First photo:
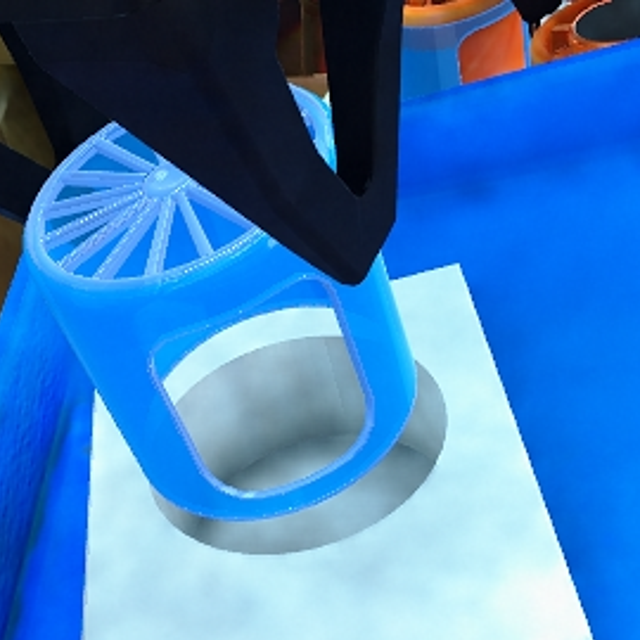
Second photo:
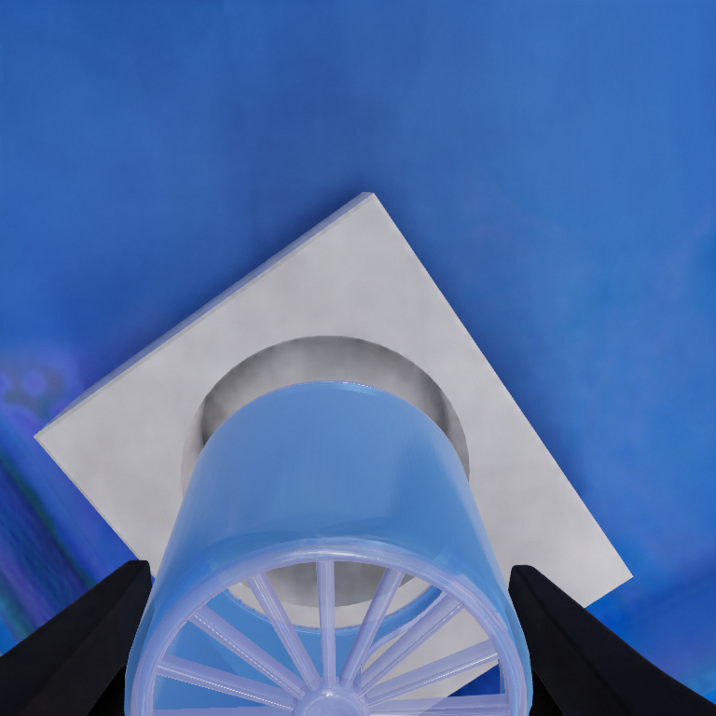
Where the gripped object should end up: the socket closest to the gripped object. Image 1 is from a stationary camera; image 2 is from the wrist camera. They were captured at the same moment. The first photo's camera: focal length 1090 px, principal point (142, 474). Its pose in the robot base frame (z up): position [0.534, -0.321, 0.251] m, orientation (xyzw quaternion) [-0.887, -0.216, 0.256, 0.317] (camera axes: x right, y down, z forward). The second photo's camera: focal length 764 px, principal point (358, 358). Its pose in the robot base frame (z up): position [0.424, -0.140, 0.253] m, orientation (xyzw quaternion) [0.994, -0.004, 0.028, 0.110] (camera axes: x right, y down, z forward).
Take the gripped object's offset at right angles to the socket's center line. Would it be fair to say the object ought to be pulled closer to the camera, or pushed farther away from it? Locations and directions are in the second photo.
pulled
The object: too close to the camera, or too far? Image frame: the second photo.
Too far
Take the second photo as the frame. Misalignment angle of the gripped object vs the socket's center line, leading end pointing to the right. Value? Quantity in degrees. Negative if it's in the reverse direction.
1
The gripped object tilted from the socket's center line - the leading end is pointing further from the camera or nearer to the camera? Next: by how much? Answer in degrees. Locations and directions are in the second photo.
5° nearer
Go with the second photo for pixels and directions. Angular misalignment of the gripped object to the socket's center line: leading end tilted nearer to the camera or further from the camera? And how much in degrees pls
5° nearer
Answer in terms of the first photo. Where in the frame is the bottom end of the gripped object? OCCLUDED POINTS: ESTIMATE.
(271, 404)
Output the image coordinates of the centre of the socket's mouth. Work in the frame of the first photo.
(291, 436)
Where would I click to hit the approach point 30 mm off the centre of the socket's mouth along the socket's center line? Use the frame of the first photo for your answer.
(254, 322)
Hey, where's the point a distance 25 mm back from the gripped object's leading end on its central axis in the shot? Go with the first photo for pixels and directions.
(230, 310)
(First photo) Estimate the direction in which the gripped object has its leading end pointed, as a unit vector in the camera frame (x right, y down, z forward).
[0.37, 0.62, 0.69]
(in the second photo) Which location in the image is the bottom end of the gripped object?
(329, 513)
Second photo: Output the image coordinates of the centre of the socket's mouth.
(326, 476)
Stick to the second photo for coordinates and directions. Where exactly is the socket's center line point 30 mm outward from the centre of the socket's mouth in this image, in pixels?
(329, 540)
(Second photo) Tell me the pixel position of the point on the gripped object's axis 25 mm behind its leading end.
(329, 587)
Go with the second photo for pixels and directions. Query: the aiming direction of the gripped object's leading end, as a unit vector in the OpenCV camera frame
[-0.04, -0.30, 0.95]
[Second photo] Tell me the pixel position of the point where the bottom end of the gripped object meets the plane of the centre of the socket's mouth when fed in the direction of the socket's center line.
(327, 490)
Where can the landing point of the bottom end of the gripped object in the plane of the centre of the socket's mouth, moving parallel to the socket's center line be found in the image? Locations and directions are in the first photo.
(285, 446)
